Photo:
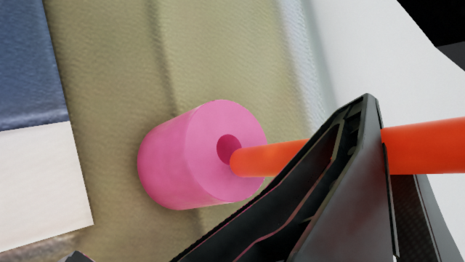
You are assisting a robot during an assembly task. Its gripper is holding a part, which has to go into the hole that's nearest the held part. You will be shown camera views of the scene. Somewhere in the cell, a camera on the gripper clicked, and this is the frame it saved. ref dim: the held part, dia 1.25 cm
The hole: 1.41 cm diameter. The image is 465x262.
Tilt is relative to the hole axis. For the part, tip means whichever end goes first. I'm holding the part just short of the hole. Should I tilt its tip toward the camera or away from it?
Toward the camera.
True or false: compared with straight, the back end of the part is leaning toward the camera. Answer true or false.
true
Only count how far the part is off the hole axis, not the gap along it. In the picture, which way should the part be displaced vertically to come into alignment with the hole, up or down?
Up
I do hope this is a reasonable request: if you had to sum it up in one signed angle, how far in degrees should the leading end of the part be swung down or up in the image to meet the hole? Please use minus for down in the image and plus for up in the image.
-3°
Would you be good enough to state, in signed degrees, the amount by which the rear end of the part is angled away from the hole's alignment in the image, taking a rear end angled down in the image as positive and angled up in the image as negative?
+3°
